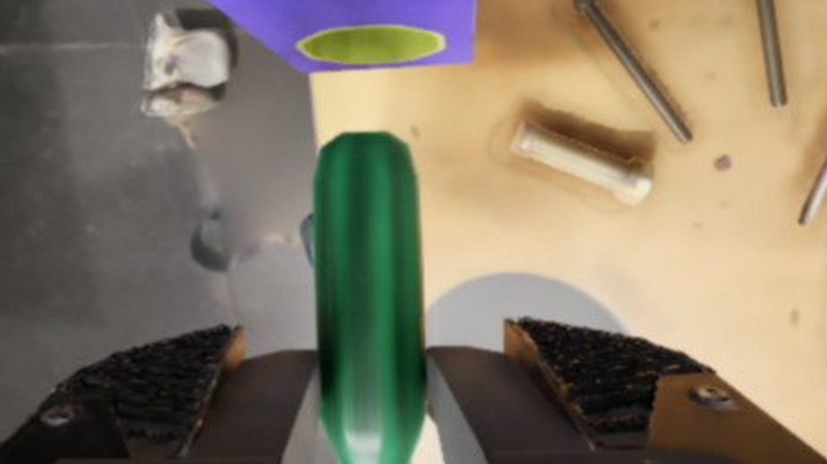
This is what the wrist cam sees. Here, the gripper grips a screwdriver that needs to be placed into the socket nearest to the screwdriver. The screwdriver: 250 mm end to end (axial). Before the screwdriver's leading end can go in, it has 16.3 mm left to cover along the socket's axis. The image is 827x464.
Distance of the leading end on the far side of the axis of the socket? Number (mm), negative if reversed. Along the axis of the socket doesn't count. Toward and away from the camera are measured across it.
7.4

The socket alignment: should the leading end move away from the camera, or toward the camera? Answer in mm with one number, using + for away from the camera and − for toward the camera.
-7.4

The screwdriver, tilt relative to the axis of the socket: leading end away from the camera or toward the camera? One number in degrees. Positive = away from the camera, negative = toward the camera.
-8

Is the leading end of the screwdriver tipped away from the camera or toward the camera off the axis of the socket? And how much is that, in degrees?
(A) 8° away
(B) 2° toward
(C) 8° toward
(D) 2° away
C

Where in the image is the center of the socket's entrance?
[371, 47]

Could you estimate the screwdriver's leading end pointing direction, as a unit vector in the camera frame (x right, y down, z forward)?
[-0.03, -1.00, -0.08]

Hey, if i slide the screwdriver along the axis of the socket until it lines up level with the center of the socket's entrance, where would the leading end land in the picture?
[363, 56]

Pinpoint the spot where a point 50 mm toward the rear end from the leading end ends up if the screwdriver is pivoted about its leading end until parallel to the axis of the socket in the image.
[370, 369]

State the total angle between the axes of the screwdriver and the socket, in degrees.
8°
